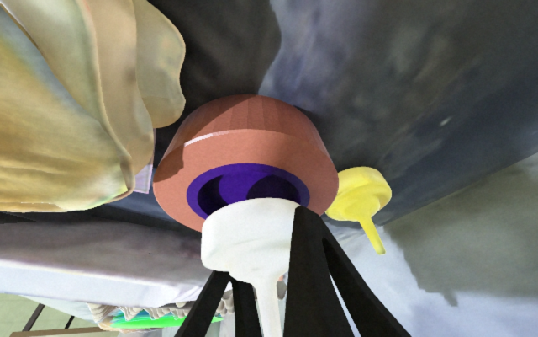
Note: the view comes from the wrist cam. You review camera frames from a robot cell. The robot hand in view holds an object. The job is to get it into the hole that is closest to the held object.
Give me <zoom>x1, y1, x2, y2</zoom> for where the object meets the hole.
<zoom>110, 77, 370, 337</zoom>
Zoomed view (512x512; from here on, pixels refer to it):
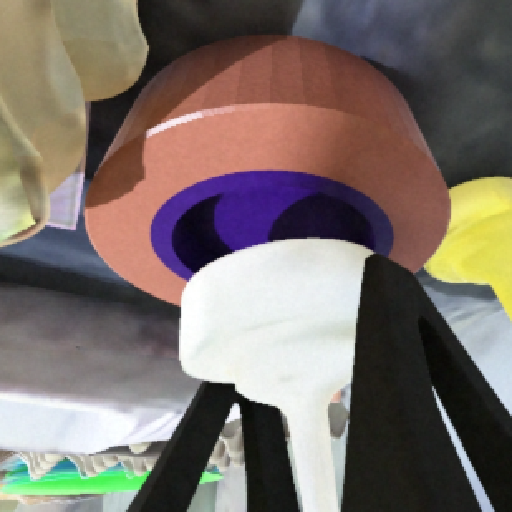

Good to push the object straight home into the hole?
Not yet. Swing the object's rear end 6.7° left and 3.4° toward the camera, pivoting on its leading end. Shift the object 3 mm left and 4 mm toward the camera. Then guide it straight in.

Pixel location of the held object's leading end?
(289, 288)

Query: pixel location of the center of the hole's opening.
(278, 251)

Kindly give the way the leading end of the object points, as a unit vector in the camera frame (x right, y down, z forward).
[-0.18, -0.75, 0.63]

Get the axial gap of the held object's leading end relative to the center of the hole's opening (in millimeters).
10 mm

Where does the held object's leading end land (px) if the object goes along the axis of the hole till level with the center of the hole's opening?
(289, 258)

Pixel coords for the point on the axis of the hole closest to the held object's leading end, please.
(278, 281)
